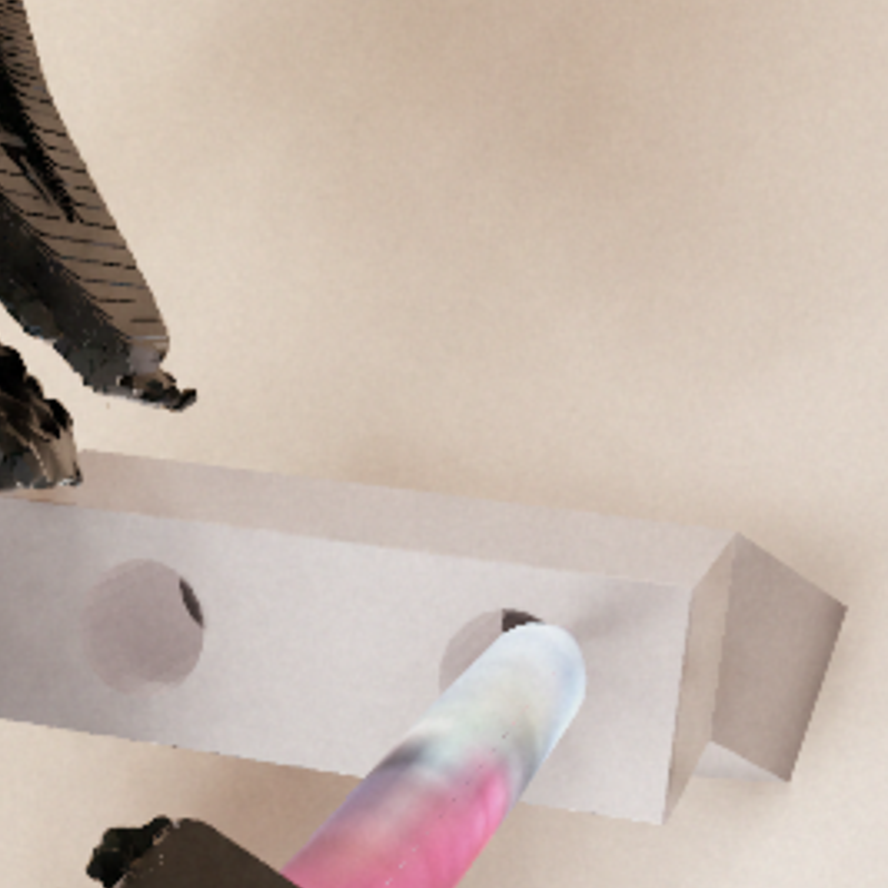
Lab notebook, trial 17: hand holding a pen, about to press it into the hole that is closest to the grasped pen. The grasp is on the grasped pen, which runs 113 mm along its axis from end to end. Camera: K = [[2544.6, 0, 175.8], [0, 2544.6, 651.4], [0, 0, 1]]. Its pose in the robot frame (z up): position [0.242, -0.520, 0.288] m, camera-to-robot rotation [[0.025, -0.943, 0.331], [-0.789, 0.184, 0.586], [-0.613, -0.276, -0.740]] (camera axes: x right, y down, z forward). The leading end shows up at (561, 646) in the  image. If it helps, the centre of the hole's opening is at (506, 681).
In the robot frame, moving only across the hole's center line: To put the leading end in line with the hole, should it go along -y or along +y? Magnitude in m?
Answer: +y, 0.0071 m
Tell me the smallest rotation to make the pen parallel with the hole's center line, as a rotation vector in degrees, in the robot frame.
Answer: [4, 5, 4]
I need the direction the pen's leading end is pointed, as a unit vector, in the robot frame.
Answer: [0.57, 0.19, -0.80]
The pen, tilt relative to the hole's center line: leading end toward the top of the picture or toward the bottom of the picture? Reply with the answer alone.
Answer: up
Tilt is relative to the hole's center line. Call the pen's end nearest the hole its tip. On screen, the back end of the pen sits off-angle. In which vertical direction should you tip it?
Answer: Up
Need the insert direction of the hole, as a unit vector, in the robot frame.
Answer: [0.48, 0.28, -0.83]
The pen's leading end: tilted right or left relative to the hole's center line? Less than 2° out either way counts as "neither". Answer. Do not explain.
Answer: right
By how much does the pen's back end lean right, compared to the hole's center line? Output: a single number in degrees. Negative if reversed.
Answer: -3
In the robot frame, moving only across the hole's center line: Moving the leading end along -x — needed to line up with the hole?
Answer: yes
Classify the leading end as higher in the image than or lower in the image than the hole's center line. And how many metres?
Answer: higher, 0.0048 m
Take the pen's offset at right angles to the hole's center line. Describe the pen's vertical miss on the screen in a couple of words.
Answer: Too far up
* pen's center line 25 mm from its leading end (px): (500, 720)
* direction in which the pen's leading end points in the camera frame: [0.36, -0.28, 0.89]
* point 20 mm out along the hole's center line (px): (468, 720)
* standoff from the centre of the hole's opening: 0.0040 m
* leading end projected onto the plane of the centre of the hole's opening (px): (567, 639)
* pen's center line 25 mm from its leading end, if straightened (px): (517, 693)
